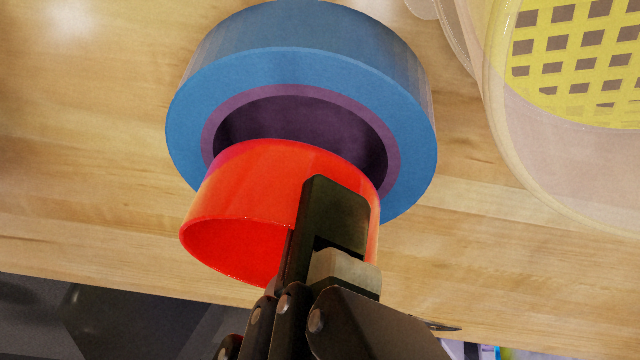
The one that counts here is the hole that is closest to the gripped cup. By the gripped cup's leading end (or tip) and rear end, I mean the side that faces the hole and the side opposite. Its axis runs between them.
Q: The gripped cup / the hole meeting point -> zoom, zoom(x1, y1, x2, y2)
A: zoom(130, 0, 470, 340)
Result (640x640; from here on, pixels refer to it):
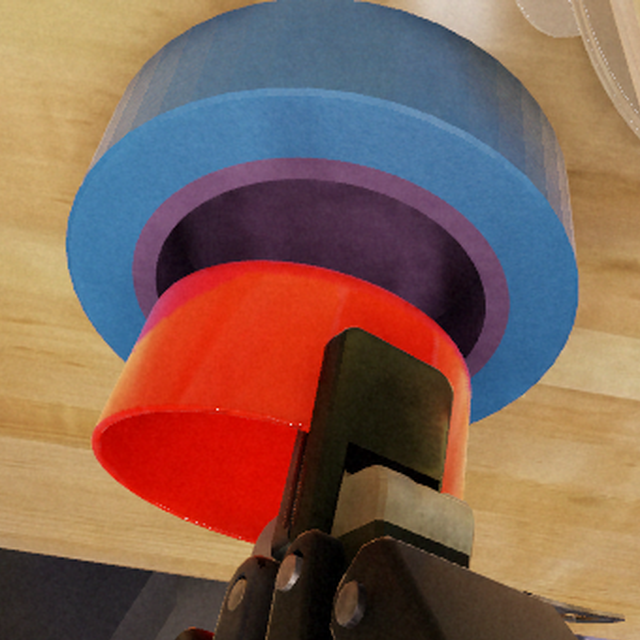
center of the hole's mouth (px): (319, 308)
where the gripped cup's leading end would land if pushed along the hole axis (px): (319, 317)
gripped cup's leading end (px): (314, 346)

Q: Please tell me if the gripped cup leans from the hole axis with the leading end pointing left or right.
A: right
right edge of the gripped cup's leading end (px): (458, 380)
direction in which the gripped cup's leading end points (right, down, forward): [0.20, -0.84, 0.50]

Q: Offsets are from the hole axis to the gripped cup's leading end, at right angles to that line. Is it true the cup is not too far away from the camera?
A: No

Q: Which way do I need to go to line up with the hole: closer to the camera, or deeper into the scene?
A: Closer to the camera.
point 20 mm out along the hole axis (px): (308, 381)
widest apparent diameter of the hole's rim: 332 px
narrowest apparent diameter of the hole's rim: 222 px

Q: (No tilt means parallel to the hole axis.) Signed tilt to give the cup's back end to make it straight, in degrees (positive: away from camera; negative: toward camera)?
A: -10°

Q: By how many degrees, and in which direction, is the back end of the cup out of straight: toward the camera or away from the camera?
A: 10°, away from the camera
